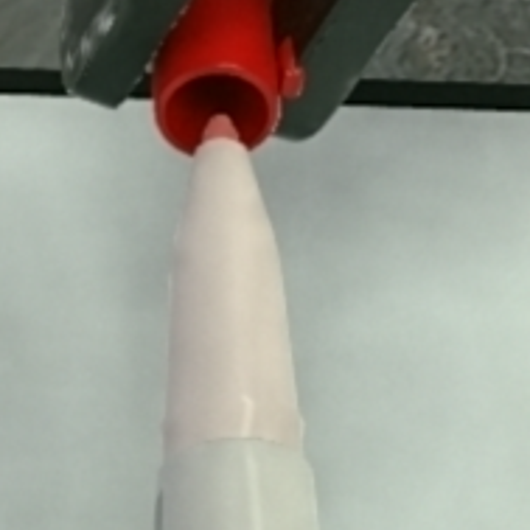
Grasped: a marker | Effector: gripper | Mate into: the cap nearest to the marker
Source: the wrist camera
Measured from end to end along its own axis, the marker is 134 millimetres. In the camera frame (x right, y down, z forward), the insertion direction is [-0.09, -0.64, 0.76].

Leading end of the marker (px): (220, 119)
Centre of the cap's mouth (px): (216, 114)
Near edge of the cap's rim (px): (214, 73)
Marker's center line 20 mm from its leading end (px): (228, 315)
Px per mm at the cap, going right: 12.0
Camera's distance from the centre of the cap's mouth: 10.0 cm
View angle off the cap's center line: 40°
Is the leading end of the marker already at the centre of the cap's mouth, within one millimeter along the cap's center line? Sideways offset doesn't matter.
Yes
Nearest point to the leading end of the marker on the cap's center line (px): (217, 117)
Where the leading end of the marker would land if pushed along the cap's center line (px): (220, 116)
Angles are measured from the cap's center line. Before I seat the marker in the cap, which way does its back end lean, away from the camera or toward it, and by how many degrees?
Away from the camera, by 4 degrees.
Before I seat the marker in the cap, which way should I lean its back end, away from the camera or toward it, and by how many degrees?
Toward the camera, by 4 degrees.
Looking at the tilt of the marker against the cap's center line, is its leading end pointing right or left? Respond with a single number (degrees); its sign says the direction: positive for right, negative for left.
1
